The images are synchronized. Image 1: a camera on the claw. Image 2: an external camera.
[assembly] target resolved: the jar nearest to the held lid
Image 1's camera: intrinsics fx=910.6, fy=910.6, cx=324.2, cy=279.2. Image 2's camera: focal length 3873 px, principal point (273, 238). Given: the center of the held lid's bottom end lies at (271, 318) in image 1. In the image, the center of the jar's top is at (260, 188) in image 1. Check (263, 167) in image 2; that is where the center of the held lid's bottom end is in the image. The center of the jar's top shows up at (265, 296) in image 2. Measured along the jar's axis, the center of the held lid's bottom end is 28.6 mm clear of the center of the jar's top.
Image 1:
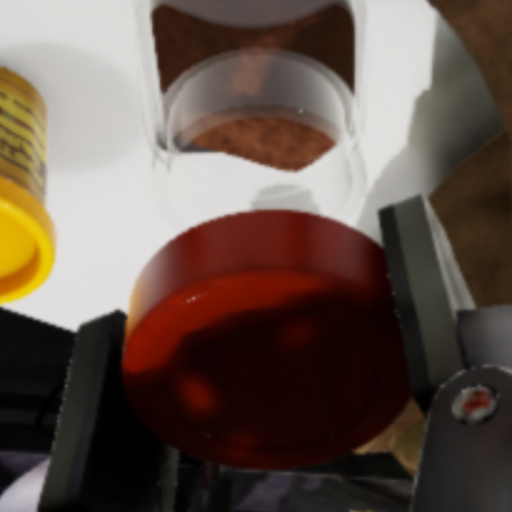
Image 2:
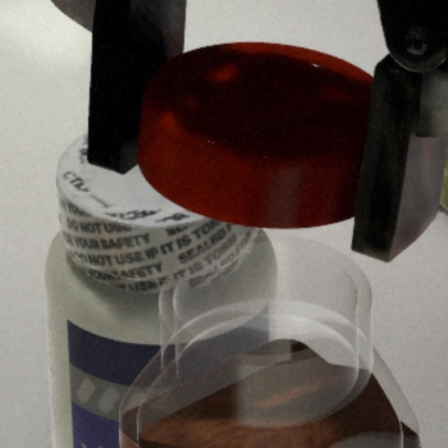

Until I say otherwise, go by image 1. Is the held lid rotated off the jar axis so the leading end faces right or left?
Right
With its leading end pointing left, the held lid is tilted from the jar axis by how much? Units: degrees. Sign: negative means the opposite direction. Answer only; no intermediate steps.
-2
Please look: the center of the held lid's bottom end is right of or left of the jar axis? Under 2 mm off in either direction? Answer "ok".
ok
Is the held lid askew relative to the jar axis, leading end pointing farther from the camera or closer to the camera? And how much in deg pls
10° farther
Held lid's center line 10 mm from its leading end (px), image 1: (272, 366)
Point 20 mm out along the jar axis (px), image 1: (266, 277)
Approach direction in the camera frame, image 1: [-0.09, -0.79, 0.61]
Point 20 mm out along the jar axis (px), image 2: (262, 206)
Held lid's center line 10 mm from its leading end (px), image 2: (269, 116)
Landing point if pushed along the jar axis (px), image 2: (267, 297)
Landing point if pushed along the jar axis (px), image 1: (263, 187)
